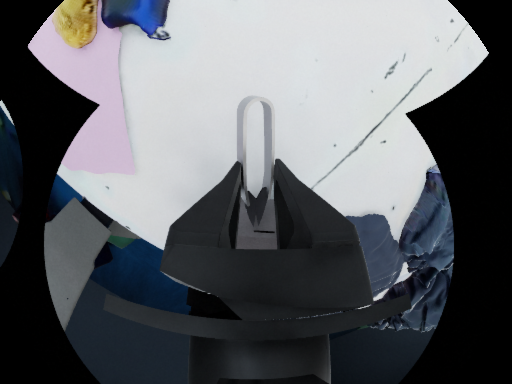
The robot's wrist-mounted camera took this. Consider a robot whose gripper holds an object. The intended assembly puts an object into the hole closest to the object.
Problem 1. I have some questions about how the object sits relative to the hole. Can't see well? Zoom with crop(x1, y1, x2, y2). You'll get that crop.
crop(200, 140, 310, 250)
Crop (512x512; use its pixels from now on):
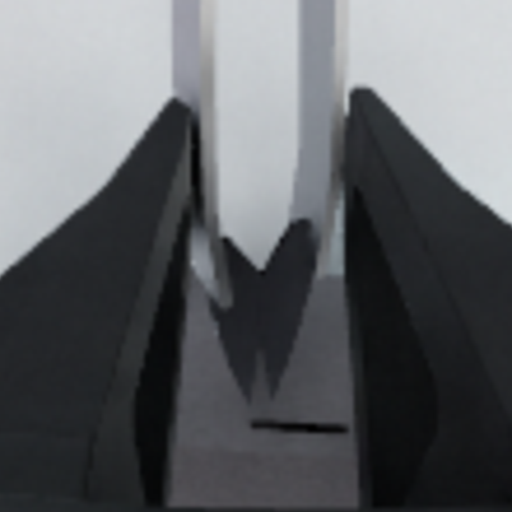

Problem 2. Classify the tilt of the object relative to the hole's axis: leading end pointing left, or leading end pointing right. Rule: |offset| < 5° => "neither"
neither

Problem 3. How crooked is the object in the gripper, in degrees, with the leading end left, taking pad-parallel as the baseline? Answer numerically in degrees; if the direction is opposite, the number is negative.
-2

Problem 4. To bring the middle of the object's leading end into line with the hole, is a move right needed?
Yes

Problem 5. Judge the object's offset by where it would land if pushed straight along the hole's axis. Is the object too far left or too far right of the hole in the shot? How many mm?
Left, 7.3 mm

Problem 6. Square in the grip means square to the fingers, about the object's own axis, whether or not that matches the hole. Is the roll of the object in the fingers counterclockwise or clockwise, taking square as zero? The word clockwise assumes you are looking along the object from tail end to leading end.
Counterclockwise

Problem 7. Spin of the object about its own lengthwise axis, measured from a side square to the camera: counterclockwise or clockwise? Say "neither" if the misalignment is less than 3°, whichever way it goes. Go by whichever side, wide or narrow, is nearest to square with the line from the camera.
Counterclockwise

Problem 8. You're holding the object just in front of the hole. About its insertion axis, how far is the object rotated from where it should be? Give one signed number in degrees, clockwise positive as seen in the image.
-27°

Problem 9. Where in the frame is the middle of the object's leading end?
[260, 404]

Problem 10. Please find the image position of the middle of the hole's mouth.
[298, 427]

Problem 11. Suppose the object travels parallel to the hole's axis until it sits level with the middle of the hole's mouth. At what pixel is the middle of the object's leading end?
[260, 427]
